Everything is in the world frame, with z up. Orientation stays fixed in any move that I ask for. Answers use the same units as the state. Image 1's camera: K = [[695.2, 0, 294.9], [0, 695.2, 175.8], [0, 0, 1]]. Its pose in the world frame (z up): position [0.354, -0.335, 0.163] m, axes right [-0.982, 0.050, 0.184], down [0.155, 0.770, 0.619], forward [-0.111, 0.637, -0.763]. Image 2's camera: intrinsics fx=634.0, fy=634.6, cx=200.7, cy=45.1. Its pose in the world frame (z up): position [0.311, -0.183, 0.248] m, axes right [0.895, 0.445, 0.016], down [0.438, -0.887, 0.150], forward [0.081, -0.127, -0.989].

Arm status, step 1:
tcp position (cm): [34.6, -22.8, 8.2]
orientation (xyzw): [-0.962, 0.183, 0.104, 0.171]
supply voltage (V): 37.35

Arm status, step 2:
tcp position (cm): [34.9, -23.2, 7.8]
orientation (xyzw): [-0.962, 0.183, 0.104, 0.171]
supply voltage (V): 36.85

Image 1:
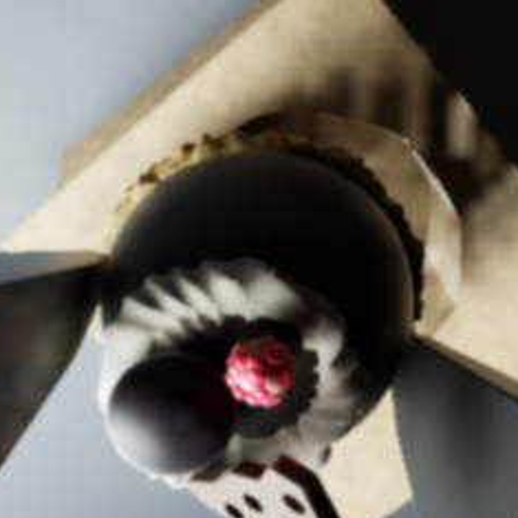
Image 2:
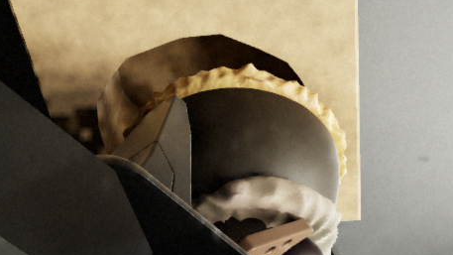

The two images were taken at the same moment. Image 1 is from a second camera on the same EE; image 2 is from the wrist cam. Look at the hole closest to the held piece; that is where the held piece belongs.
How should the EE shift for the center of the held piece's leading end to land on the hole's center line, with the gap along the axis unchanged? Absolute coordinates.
[34.0, -23.3, 7.9]
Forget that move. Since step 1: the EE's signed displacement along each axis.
[0.3, -0.4, -0.4]
